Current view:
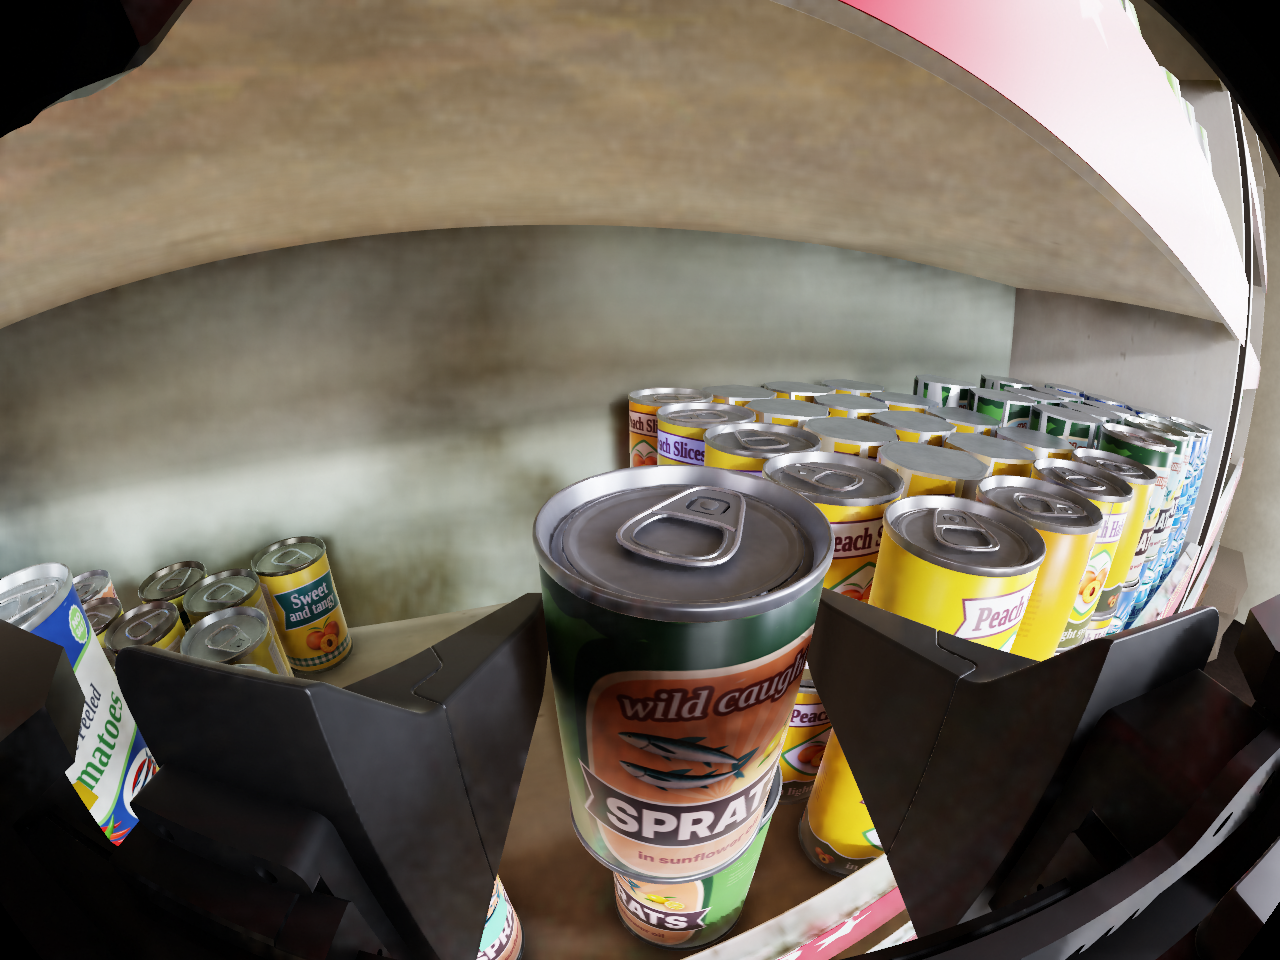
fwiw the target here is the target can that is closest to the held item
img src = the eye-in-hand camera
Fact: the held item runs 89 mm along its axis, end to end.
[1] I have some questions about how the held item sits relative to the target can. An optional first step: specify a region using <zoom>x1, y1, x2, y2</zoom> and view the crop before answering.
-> <zoom>250, 220, 990, 960</zoom>
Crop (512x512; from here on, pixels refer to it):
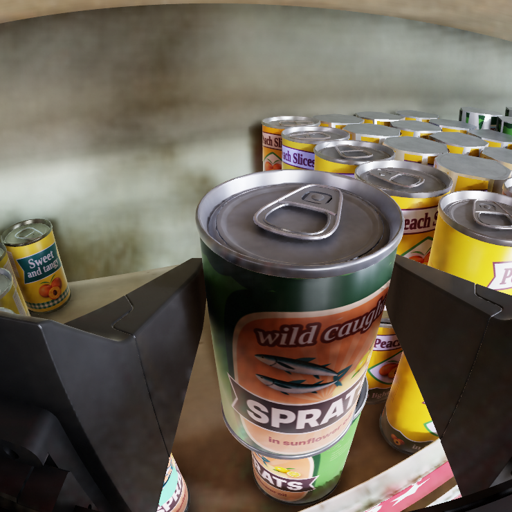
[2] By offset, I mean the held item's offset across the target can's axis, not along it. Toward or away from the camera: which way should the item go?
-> Away from the camera
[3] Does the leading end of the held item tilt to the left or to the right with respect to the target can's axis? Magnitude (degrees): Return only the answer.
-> left, 1°
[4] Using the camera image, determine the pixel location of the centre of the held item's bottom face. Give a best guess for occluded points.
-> (288, 402)
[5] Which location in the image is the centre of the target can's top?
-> (306, 382)
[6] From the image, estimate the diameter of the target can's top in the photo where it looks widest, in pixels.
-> 125 px
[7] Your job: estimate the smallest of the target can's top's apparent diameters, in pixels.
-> 93 px
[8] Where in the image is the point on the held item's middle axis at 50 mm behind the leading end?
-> (294, 317)
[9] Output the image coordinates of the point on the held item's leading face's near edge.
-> (282, 460)
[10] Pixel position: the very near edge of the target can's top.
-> (303, 434)
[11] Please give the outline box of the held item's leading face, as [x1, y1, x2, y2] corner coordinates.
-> [221, 354, 354, 460]
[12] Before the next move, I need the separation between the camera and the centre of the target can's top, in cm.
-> 16.4 cm
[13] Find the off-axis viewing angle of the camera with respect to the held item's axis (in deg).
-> 33°
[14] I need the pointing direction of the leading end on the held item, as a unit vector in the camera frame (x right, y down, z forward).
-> [0.00, 0.92, 0.38]
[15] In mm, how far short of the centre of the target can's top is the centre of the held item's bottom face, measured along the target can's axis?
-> 1.8 mm
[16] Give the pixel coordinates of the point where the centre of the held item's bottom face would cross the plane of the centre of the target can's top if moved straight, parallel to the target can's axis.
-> (288, 405)
